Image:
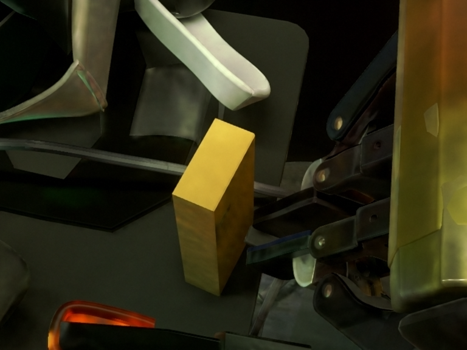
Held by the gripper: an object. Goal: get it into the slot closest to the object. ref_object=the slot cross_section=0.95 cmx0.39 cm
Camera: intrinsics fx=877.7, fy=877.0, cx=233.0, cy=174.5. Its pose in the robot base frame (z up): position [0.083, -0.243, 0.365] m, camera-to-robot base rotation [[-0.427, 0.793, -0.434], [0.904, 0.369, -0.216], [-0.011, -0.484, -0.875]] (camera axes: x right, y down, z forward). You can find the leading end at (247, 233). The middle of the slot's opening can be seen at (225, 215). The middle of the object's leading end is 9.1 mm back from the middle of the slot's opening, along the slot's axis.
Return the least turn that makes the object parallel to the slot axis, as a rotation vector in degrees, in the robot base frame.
[18, 0, -6]
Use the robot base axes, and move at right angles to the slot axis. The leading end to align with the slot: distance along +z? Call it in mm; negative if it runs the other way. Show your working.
Move down in the image ≈ -3.1 mm, along [0.92, 0.00, -0.40]
Move farther from the camera ≈ -8.3 mm, along [-0.40, 0.00, -0.92]
z: -3.1 × -0.4 + -8.3 × -0.92 = 8.9 mm
Answer: +8.9
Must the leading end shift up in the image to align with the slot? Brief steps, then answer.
Leading end at (247, 233), slot at (225, 215)
Gap along the axis ≈ 9.1 mm
Pushed straight in, it lands at (226, 224)
Its miss has a component of 8.0 px down in the image
Scale that way ≈ 2.6 px/mm
Offset = 8.0 / 2.6 = 3.1 mm
Answer: yes
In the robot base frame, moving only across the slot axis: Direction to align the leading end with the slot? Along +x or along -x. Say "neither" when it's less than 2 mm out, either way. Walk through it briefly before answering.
Move down in the image ≈ -3.1 mm, along [0.92, 0.00, -0.40]
Move farther from the camera ≈ -8.3 mm, along [-0.40, 0.00, -0.92]
x: -3.1 × 0.92 + -8.3 × -0.4 = 0.5 mm
Answer: neither
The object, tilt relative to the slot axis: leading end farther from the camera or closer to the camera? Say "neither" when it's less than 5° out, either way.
closer
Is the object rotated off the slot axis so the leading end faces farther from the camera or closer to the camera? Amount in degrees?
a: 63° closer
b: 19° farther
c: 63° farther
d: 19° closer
d
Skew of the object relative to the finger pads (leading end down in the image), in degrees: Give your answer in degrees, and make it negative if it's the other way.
-14
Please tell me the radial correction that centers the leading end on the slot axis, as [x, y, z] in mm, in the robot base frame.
[0.4, 0.0, 8.8]
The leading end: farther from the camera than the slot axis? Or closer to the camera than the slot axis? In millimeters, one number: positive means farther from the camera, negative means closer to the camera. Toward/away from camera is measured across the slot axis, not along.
+8.3
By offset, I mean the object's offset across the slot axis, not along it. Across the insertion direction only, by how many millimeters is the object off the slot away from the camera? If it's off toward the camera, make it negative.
+8.3 mm
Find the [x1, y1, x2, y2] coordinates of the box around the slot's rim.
[219, 203, 230, 226]
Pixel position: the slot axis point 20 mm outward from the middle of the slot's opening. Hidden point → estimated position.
(273, 235)
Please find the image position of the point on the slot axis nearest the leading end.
(246, 224)
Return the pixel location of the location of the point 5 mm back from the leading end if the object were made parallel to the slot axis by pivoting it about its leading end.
(259, 238)
